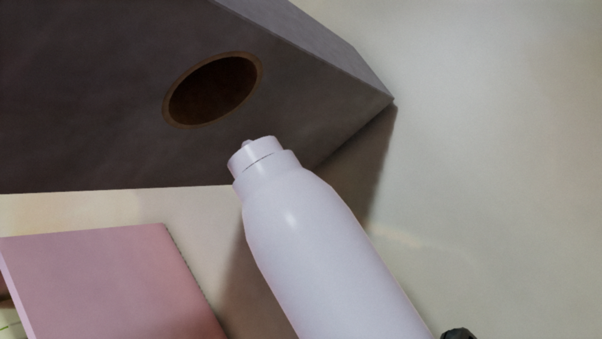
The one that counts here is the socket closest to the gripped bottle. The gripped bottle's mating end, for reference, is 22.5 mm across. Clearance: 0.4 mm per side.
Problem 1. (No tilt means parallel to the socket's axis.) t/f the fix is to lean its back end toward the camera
true
